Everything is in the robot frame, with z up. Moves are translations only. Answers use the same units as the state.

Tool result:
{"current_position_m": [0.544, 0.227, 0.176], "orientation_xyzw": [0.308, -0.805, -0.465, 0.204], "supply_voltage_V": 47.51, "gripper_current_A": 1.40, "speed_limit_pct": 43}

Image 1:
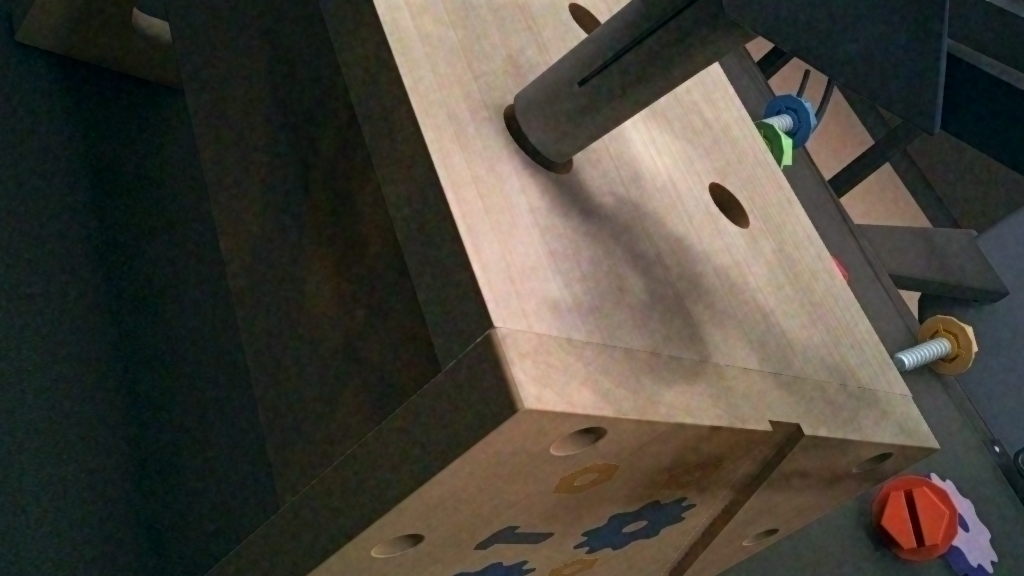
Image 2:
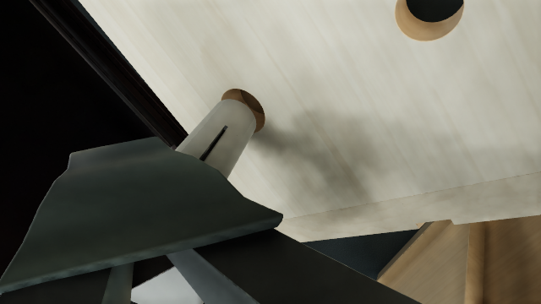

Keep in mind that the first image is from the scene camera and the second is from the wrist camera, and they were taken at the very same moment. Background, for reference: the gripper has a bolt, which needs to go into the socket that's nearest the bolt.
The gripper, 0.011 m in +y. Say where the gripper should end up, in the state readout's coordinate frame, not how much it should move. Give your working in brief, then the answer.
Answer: Now at [0.544, 0.227, 0.176]
Move by [0.000, 0.011, 0.000]
x: 0.544 + 0.000 = 0.544
y: 0.227 + 0.011 = 0.238
z: 0.176 + 0.000 = 0.176
Answer: [0.544, 0.238, 0.176]

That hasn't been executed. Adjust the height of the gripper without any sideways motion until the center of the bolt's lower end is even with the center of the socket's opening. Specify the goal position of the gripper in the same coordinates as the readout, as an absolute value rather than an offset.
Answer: [0.544, 0.227, 0.174]
